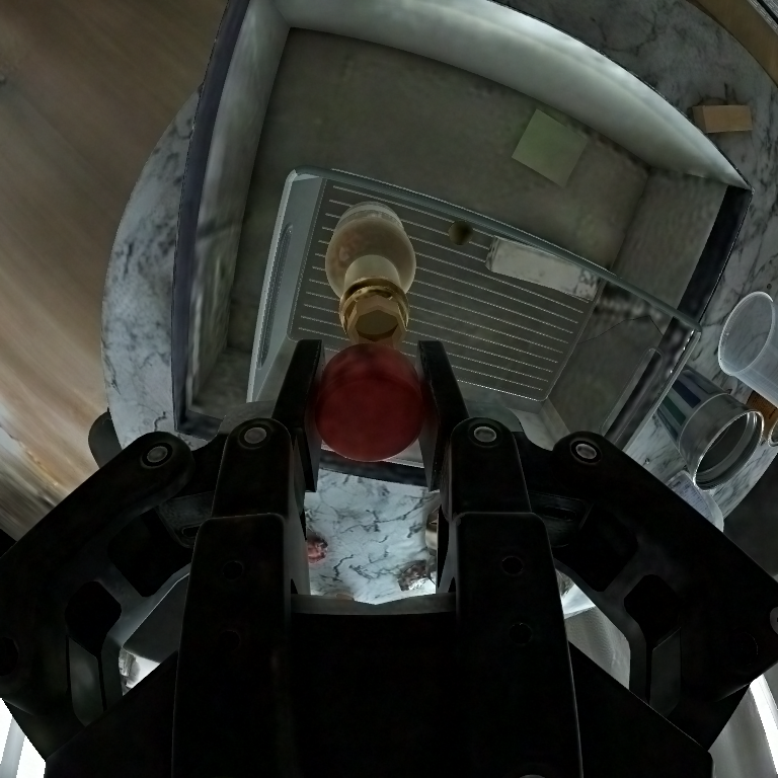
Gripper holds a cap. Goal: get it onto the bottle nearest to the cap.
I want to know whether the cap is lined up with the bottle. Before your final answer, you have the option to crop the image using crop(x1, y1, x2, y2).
crop(240, 240, 480, 480)
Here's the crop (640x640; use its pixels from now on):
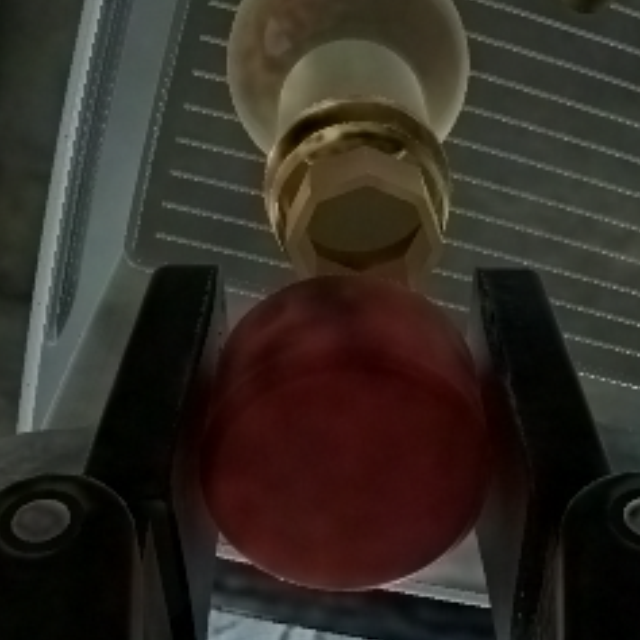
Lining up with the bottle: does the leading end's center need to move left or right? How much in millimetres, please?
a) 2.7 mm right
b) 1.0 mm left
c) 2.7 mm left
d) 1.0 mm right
a
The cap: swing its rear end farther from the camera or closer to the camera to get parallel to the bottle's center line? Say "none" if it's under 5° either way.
none
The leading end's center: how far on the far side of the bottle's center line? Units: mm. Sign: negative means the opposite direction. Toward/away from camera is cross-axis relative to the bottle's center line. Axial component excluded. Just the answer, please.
-2.7
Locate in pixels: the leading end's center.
[345, 394]
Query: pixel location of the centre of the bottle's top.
[364, 247]
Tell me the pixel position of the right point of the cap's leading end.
[480, 387]
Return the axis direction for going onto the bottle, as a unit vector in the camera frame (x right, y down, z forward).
[-0.06, -0.54, 0.84]
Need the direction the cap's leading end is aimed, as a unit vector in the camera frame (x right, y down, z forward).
[-0.06, -0.54, 0.84]
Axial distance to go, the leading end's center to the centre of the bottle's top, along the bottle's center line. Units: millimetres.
37.1 mm
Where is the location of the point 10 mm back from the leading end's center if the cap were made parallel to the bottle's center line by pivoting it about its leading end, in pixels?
[347, 458]
